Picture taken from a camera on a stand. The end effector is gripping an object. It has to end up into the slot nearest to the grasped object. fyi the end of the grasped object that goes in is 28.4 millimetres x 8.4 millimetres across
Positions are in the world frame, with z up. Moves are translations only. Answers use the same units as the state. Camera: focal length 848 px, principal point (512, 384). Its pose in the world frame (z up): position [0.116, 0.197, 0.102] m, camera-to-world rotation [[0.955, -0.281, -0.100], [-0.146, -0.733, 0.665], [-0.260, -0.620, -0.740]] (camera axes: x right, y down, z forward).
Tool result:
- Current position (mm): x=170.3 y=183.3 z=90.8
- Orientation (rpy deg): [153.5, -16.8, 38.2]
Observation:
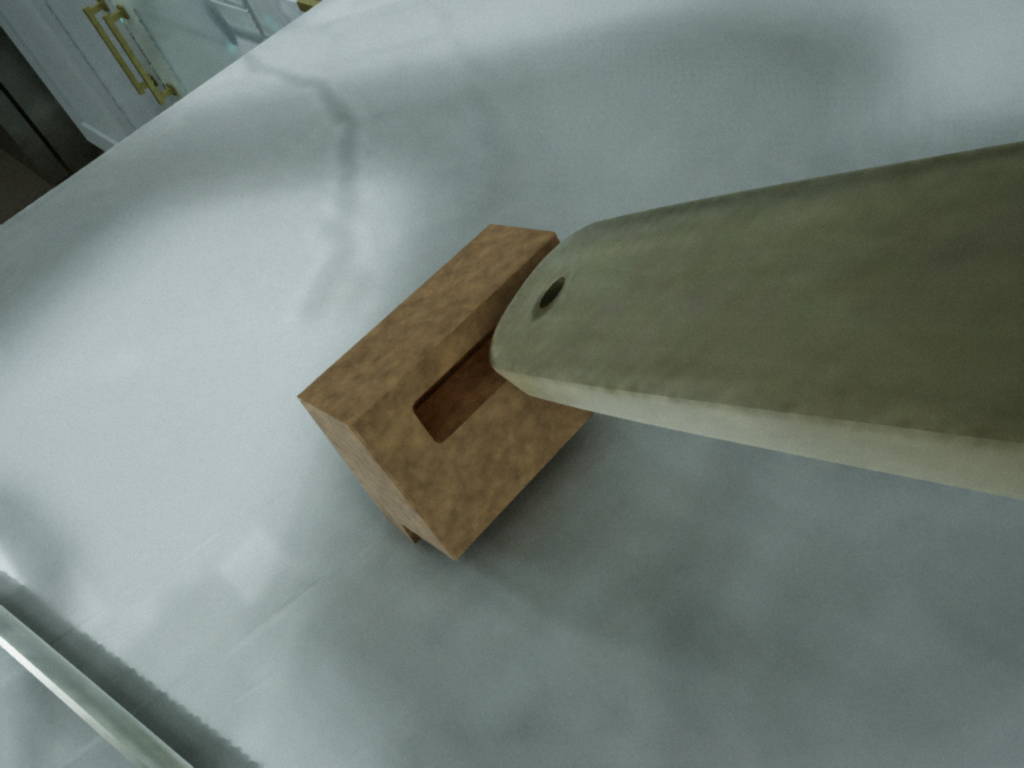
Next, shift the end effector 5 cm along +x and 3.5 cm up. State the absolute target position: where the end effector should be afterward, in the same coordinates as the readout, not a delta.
x=220.3 y=183.3 z=125.8
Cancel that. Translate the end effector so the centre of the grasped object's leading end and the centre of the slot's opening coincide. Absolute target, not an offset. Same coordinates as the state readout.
x=159.0 y=179.2 z=83.8
